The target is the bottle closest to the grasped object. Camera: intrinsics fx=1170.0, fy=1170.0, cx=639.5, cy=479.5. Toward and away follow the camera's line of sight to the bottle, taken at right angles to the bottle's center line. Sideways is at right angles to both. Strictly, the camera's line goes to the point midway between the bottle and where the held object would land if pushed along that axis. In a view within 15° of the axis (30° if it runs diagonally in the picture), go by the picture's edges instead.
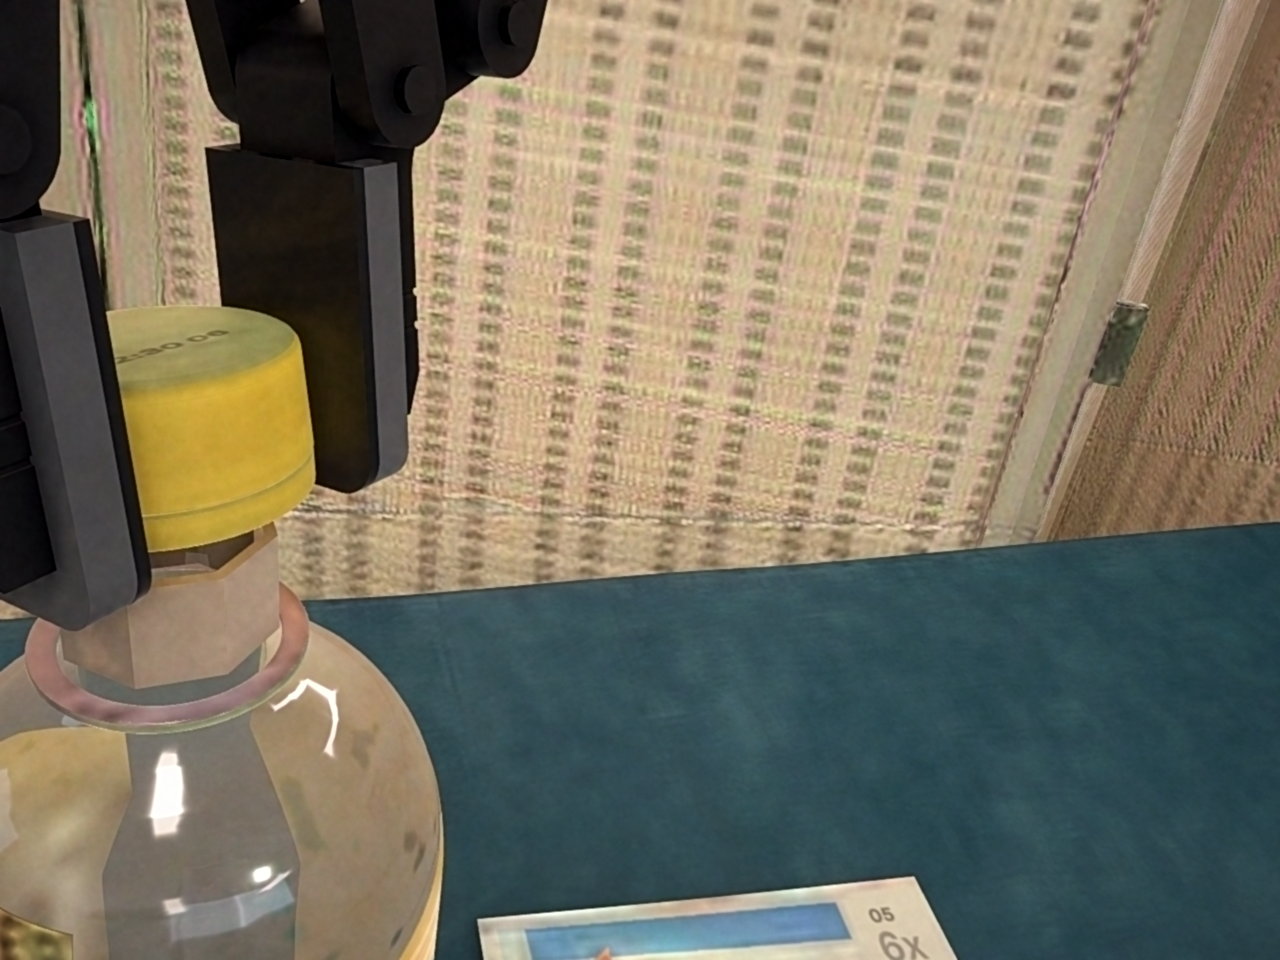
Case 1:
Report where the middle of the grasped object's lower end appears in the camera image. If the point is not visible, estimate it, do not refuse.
(174, 491)
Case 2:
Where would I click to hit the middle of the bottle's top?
(164, 524)
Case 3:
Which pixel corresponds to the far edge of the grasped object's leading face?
(171, 442)
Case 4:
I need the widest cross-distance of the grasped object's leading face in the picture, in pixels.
297
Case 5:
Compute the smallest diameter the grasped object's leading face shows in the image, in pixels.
108
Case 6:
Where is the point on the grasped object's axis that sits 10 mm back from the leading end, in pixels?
(160, 405)
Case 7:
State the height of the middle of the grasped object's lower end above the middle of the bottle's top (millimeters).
5
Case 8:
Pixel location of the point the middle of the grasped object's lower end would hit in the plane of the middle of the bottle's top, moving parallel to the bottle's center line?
(176, 530)
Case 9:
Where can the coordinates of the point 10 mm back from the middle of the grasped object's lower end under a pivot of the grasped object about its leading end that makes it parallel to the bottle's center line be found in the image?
(168, 411)
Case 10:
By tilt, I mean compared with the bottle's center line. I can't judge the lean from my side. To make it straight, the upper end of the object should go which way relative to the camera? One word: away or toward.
toward
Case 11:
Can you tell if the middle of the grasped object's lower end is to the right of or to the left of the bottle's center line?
Right
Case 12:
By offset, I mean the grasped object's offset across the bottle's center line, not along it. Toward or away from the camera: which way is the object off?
Toward the camera
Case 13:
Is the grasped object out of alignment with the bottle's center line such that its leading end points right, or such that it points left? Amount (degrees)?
4 degrees right
